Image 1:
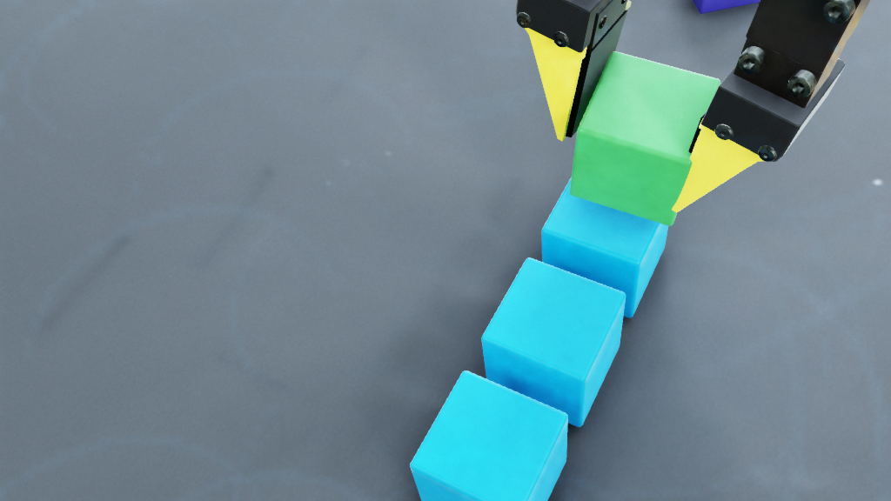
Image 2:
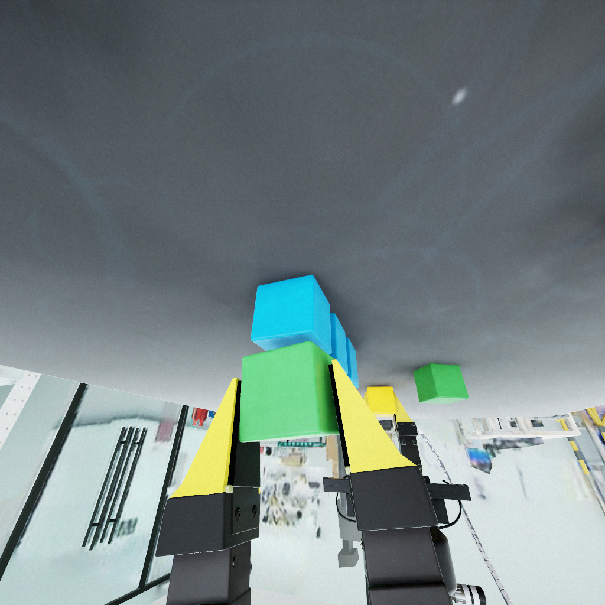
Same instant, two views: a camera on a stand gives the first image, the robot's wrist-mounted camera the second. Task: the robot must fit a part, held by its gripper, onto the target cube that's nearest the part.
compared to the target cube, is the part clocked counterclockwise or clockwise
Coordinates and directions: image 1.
counterclockwise
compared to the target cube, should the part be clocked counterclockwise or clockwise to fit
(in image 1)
clockwise
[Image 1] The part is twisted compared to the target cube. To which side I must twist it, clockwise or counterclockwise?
Clockwise
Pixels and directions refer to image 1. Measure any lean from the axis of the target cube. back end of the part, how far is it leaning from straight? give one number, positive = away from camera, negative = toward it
-4°
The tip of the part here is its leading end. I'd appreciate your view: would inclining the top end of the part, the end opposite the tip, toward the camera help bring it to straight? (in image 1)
No
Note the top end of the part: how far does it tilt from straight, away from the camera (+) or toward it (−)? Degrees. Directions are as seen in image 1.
-4°
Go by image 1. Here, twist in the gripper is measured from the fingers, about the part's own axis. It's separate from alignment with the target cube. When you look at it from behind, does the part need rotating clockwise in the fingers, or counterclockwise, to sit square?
clockwise
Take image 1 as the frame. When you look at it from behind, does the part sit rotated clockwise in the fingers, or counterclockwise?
counterclockwise
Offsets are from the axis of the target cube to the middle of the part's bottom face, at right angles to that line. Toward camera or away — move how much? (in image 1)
8.0 mm toward the camera.
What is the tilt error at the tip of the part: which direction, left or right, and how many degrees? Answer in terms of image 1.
Left, 4°
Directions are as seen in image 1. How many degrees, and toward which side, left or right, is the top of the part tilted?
4 degrees, right
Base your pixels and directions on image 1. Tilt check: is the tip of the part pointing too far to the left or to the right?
left
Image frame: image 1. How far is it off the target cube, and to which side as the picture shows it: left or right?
6.4 mm to the right
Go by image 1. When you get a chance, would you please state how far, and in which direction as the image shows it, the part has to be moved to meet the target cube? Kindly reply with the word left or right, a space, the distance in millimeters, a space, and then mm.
left 6.4 mm
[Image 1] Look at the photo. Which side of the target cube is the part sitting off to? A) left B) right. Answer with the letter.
B
